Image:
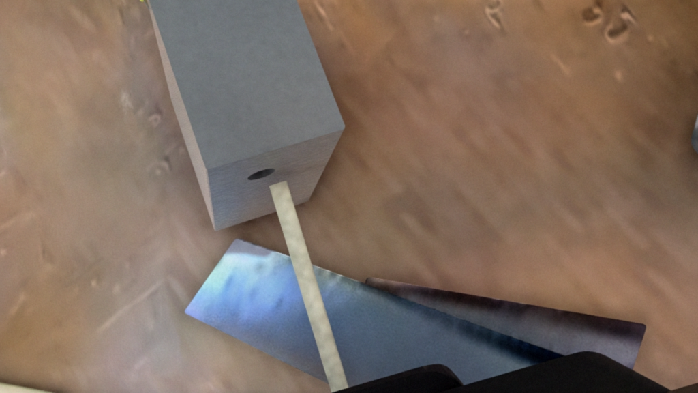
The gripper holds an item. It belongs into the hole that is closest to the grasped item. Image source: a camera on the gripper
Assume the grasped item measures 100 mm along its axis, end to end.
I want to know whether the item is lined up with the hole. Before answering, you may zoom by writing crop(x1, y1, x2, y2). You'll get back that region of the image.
crop(180, 130, 340, 290)
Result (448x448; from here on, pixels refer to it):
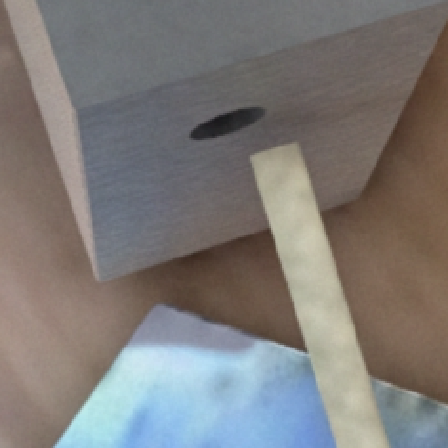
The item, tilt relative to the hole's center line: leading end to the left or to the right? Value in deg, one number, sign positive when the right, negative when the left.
2.7
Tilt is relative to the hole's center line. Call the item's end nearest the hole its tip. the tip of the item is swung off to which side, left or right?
right
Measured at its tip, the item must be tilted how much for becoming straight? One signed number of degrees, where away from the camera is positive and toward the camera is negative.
+10.0°
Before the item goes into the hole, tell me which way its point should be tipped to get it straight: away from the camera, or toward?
Away
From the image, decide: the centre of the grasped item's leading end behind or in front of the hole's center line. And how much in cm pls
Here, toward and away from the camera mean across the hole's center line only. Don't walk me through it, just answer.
Behind, 0.53 cm
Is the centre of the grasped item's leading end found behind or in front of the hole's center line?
Behind
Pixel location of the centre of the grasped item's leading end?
(273, 149)
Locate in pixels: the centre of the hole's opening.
(227, 123)
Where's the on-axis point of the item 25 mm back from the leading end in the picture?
(351, 406)
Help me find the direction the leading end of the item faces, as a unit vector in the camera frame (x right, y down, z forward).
[-0.29, -0.96, 0.00]
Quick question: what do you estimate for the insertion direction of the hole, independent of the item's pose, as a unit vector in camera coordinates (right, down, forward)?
[-0.35, -0.92, 0.17]
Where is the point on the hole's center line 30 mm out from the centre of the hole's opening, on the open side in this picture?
(338, 438)
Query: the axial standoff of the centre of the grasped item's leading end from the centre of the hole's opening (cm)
0.24 cm
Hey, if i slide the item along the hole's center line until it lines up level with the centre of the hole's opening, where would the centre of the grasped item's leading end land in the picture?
(265, 125)
